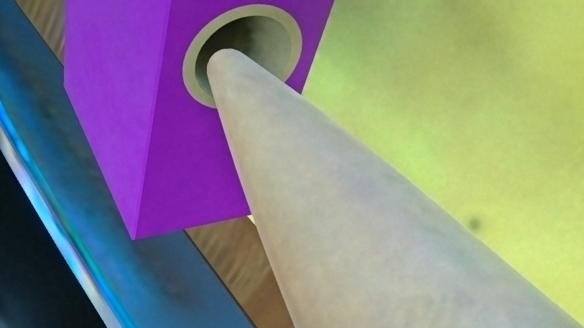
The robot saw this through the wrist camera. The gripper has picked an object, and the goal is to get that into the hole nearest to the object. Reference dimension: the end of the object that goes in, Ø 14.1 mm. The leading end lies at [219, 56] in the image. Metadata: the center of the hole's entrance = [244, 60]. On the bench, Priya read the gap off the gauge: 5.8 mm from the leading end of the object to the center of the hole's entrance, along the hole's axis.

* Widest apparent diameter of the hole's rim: 104 px
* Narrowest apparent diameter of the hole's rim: 75 px
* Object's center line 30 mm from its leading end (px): [349, 244]
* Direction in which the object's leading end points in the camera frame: [-0.55, -0.76, 0.33]
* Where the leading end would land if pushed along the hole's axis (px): [201, 28]
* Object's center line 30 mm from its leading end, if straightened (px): [335, 237]
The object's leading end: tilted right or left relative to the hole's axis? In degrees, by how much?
Left, 1.4°
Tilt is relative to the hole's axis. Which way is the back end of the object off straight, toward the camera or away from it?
Away from the camera, by 7.4°.
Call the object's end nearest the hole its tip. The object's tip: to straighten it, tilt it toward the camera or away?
Away, by 7.4°.
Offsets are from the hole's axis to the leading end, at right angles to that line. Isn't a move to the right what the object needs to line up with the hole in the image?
Yes
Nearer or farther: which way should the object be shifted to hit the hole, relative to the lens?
Farther
